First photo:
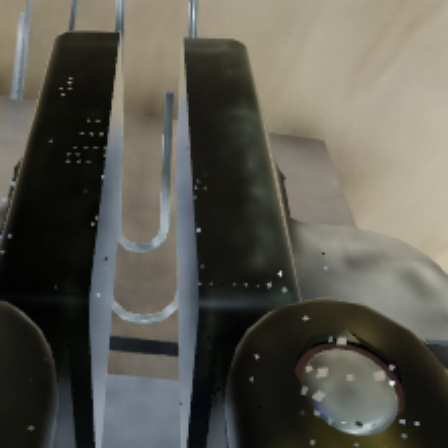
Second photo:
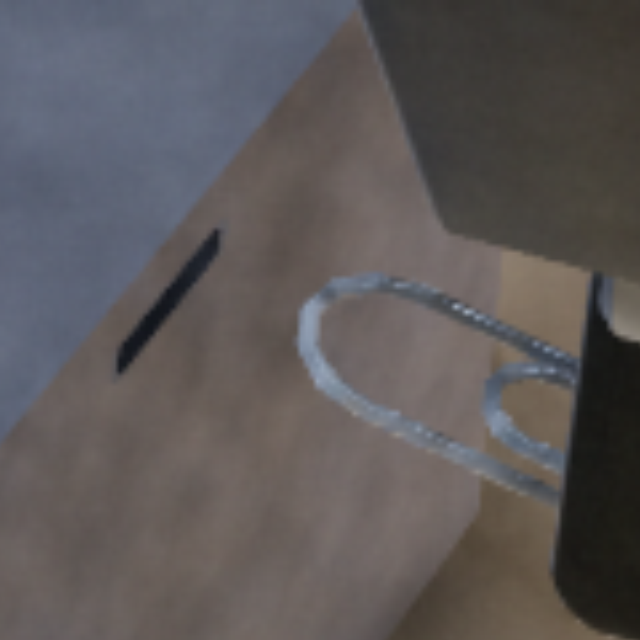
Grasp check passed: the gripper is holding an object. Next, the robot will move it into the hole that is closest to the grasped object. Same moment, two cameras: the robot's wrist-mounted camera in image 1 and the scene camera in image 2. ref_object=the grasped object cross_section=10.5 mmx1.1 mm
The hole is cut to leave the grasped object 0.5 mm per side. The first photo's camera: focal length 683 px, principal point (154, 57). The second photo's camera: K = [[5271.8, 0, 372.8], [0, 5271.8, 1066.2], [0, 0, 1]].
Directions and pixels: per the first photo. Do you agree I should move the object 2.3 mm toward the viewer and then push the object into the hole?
No. That move goes the wrong way. Tilt the object's rear end 11° to the right and 12° toward the viewer, pivoting on its leading end. Shift the object 2.3 mm away from the viewer. Then slide it straight in.
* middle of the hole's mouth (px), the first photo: (139, 345)
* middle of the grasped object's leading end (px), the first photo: (143, 323)
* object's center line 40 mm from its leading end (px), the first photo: (151, 13)
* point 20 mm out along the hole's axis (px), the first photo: (166, 239)
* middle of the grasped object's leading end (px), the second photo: (301, 307)
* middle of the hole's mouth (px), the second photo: (169, 300)
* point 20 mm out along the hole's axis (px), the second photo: (512, 430)
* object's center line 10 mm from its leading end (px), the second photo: (475, 390)
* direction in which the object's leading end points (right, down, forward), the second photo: [-0.91, -0.42, -0.03]
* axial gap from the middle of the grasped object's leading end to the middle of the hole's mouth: 7.3 mm
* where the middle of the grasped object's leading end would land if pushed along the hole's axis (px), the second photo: (176, 260)
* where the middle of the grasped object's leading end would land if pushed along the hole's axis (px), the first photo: (133, 359)
